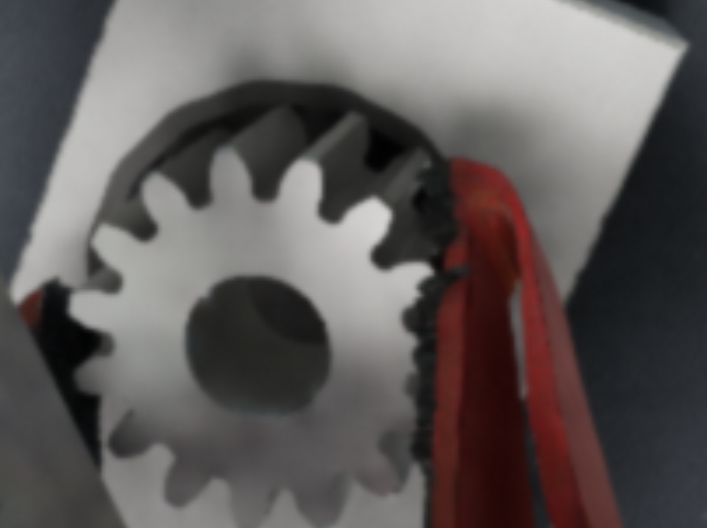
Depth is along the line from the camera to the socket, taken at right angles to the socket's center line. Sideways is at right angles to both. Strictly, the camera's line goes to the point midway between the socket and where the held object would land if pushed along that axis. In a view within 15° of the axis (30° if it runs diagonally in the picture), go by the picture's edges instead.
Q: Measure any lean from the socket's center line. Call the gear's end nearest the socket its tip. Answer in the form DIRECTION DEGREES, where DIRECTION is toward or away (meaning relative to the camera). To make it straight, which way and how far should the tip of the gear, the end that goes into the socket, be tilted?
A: away 4
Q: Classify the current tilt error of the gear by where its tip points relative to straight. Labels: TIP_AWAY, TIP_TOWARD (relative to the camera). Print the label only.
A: TIP_TOWARD
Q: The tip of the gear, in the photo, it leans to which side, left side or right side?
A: right
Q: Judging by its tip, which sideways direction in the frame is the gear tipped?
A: Right
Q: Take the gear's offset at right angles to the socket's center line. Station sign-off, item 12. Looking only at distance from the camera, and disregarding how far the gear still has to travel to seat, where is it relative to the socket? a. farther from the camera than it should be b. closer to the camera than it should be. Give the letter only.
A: b
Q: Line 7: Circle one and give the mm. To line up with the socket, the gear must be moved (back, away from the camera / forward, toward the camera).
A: Back, away from the camera, 2.8 mm
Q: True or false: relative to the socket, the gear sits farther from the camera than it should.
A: False
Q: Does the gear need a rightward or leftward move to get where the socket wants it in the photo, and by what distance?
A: Leftward, 2.6 mm
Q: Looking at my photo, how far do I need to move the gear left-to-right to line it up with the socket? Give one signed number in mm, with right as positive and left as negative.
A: -2.6 mm
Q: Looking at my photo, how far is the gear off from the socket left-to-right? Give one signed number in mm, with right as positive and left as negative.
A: +2.6 mm
